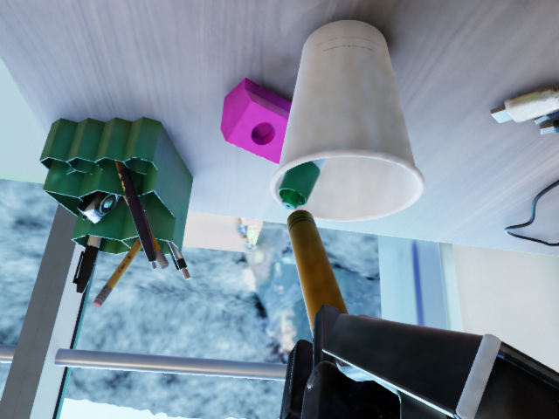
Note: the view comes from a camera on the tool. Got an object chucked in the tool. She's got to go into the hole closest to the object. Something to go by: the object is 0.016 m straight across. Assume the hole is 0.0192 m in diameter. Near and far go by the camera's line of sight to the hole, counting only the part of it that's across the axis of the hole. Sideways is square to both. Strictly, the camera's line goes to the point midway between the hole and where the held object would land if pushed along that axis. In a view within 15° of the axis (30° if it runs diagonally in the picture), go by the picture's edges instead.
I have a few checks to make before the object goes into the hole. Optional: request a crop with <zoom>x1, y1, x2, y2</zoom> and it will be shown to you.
<zoom>160, 50, 440, 330</zoom>
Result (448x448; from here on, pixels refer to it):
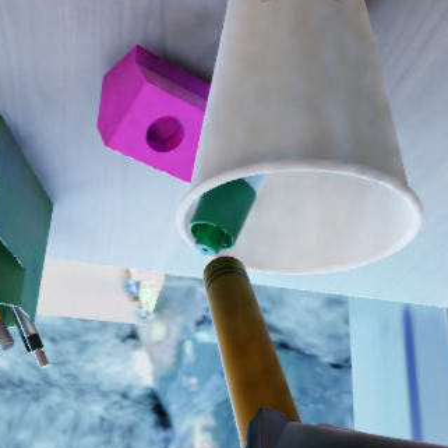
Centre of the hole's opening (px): (165, 134)
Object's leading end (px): (224, 274)

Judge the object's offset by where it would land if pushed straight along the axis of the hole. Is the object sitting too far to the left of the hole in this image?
Yes

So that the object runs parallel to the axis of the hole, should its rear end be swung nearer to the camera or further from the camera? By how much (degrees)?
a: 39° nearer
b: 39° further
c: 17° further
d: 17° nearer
c

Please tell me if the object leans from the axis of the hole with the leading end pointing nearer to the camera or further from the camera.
Further

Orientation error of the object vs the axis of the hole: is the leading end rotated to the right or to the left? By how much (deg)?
Right, 5°
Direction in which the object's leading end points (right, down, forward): [-0.09, -0.44, 0.90]
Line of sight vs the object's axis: 29°
